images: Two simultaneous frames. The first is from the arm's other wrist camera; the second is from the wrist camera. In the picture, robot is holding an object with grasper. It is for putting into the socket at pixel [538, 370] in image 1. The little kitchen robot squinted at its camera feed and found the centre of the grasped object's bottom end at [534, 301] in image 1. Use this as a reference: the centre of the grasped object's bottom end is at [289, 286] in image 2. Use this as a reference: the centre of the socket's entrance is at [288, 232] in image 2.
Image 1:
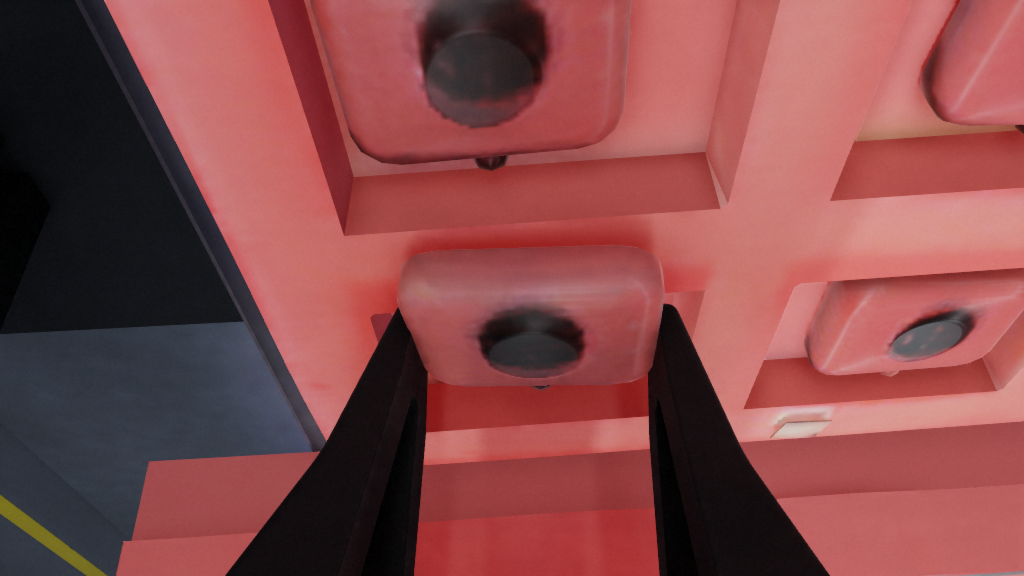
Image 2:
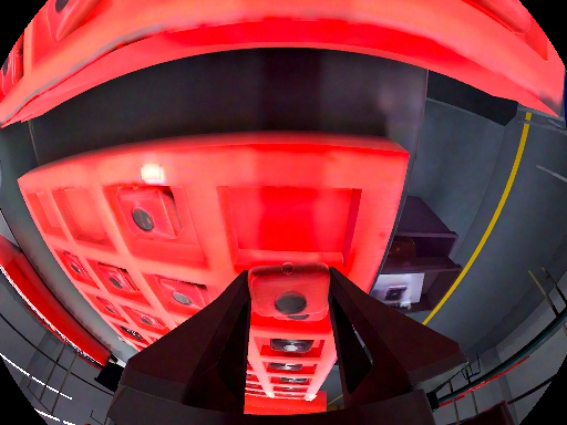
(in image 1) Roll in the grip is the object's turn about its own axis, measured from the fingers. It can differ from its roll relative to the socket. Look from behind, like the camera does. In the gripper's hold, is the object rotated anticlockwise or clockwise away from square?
It's rotated anticlockwise by 2.6 degrees.
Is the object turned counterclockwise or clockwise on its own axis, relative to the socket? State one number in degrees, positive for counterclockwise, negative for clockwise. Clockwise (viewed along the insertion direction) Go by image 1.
3.6
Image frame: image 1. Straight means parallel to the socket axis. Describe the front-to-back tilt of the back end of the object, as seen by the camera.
Leaning away from the camera
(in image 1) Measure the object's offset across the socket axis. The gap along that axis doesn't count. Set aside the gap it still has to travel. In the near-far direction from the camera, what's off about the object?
It's too near the camera.
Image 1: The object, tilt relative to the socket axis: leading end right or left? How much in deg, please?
5.7° right
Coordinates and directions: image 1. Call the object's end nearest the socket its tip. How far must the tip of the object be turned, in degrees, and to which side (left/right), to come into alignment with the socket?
5.7 degrees, left
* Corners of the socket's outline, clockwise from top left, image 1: [368, 313], [706, 289], [672, 414], [405, 433]
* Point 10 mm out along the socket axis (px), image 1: [542, 413]
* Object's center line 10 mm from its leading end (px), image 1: [533, 354]
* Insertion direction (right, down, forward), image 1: [-0.06, -0.79, 0.61]
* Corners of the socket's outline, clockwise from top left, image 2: [215, 185], [362, 188], [345, 269], [232, 264]
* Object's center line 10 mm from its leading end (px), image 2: [290, 300]
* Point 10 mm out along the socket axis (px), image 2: [286, 247]
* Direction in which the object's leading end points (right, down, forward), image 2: [-0.02, -0.45, 0.89]
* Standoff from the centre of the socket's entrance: 5.9 mm
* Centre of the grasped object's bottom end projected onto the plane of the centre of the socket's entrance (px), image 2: [290, 278]
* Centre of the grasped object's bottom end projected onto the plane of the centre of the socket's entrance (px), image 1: [531, 273]
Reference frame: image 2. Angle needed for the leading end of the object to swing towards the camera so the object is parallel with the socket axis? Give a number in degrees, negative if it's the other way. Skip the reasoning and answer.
5.7
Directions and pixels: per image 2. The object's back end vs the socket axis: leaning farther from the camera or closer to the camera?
Closer
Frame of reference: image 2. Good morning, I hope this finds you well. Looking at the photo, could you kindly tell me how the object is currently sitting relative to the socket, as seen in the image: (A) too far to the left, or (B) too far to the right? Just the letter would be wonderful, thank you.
B
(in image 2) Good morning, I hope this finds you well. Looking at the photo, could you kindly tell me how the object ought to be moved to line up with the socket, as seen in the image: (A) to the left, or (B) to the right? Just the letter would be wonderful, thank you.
A
